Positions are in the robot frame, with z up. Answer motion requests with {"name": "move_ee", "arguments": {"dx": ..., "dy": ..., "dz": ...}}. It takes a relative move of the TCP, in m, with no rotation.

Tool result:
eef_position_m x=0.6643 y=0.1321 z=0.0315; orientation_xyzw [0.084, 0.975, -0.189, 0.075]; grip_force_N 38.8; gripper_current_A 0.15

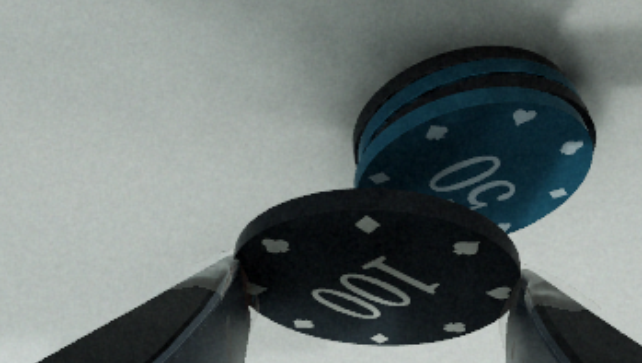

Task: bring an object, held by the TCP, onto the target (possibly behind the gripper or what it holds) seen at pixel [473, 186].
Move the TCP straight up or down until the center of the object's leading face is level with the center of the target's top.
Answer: {"name": "move_ee", "arguments": {"dx": 0.0000, "dy": 0.0000, "dz": -0.0170}}
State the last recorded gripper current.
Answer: 0.15 A
